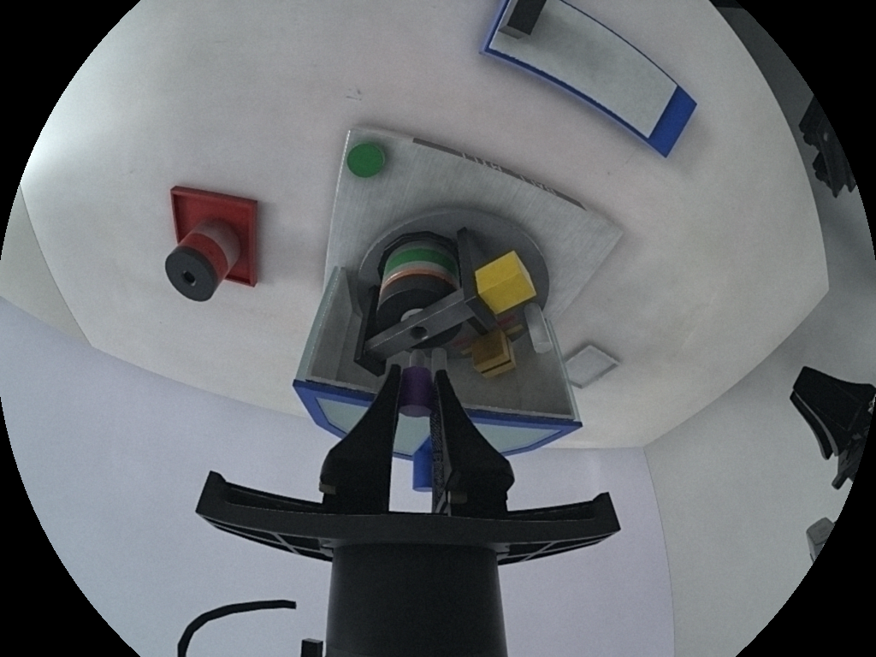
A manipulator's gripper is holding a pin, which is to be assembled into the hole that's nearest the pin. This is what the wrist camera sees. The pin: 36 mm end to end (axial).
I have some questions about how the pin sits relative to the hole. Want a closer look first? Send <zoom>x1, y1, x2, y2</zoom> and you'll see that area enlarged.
<zoom>360, 310, 460, 410</zoom>
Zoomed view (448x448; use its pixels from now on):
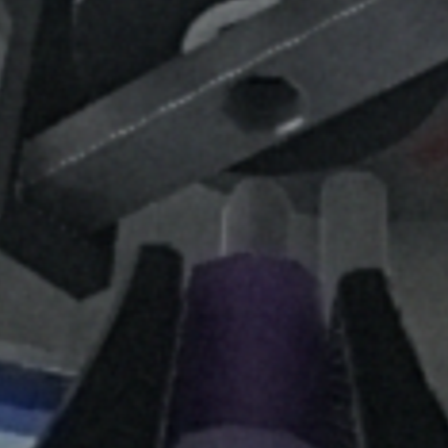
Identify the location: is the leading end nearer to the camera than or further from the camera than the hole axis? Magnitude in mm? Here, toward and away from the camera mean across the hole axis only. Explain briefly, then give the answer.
Leading end at [259, 189], hole at [264, 105]
Gap along the axis ≈ 10.3 mm
Pushed straight in, it lands at [261, 127]
Its miss has a component of 21.7 px further from the camera
Scale that way ≈ 5.08 px/mm
Offset = 21.7 / 5.08 = 4.3 mm
Final answer: further, 4.3 mm
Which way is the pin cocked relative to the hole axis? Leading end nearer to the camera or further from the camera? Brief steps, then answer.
If it were straight, the pin would be seen about 52° from end-on
It's seen about 56° from end-on
Its tail end leans 56 - 52 = 4° further from the camera, so its leading end points nearer to the camera
Final answer: nearer
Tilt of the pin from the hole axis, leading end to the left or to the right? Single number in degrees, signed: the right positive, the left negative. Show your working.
Leading end at [259, 189]
30 mm back along its center line: [248, 408]
If it were straight, that would be at [251, 400]
The difference has a component of 3.0 px to the left
At about 8.87 px/mm, that's 3.0 / 8.87 = 0.3 mm
Its tail end leans asin(0.3 / 30) = 1° that way, so its leading end points to the right
Final answer: 1
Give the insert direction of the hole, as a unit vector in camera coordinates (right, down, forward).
[-0.01, -0.74, 0.67]
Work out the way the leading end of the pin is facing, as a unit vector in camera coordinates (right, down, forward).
[0.01, -0.78, 0.62]
